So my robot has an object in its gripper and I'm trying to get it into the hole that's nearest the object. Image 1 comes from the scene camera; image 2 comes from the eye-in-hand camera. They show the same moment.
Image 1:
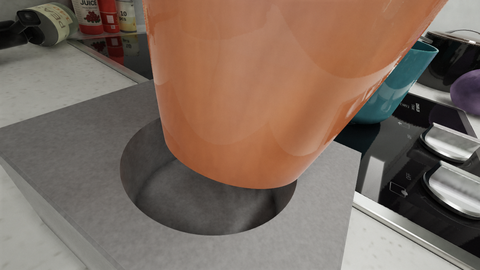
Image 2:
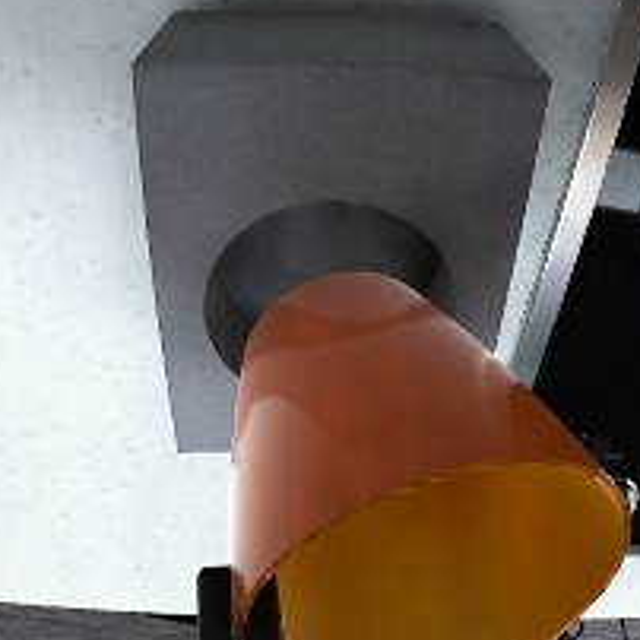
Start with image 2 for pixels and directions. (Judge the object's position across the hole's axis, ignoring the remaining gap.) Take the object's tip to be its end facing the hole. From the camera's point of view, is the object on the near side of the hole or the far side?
The far side.
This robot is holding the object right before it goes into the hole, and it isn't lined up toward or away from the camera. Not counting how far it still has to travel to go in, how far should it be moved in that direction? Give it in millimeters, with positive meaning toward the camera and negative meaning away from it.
+7.2 mm
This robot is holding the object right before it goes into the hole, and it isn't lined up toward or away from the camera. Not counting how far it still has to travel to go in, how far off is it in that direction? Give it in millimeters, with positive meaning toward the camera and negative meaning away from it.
-7.2 mm
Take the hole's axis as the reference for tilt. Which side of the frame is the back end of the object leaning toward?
Right
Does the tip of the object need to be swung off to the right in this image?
Yes.
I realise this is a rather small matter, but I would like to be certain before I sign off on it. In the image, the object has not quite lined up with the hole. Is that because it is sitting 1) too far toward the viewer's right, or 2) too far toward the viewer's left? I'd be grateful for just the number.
1
